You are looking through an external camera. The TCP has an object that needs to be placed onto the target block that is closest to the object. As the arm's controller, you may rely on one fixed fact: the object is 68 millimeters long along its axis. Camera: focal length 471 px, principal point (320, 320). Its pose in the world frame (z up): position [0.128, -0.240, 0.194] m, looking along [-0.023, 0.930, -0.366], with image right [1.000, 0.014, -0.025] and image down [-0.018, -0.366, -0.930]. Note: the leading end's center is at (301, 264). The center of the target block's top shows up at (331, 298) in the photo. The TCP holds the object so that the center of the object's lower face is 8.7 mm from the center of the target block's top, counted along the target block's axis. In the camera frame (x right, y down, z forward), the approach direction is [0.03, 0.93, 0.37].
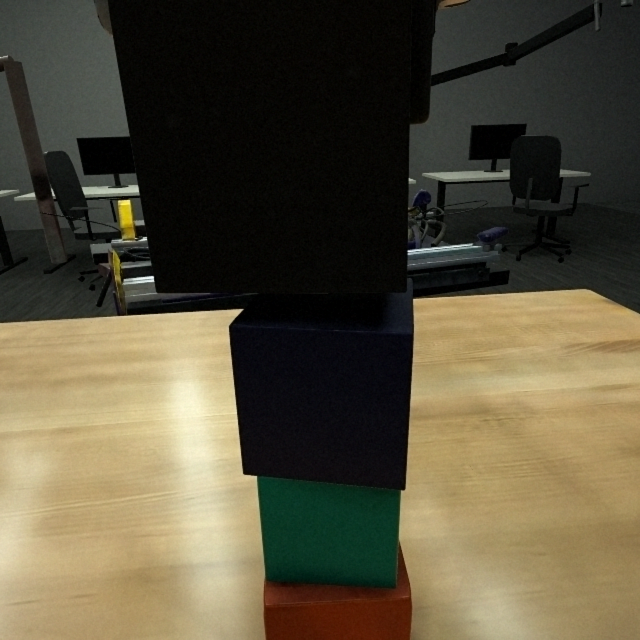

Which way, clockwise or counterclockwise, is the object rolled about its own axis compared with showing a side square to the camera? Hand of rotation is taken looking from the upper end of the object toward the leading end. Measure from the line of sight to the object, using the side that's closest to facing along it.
clockwise

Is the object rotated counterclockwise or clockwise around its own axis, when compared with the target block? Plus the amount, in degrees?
0 degrees

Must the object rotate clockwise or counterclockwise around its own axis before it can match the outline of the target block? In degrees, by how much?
0 degrees

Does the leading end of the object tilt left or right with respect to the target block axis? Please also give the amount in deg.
right, 1 degree

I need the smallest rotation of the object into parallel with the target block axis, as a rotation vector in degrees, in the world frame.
[2, 1, 0]

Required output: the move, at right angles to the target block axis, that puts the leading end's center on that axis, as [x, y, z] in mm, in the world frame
[9.4, -7.9, 0.0]

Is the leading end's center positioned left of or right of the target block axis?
left

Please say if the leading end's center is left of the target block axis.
yes

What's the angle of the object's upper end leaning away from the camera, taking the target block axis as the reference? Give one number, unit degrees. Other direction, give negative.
2

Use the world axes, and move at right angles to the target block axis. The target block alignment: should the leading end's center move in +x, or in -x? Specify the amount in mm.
+x, 9 mm

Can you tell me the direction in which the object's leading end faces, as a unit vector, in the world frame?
[0.03, -0.03, -1.00]

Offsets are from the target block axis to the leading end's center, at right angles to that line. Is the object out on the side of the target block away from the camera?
Yes

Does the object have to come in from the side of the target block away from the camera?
Yes

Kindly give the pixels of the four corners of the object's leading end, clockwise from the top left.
(155, 294), (236, 246), (406, 243), (407, 294)

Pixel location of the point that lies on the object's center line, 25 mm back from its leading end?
(296, 183)

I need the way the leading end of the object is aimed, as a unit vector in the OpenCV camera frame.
[0.05, 0.94, 0.33]

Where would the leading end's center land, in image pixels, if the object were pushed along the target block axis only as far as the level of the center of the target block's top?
(302, 290)

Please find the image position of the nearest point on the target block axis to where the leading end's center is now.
(331, 270)
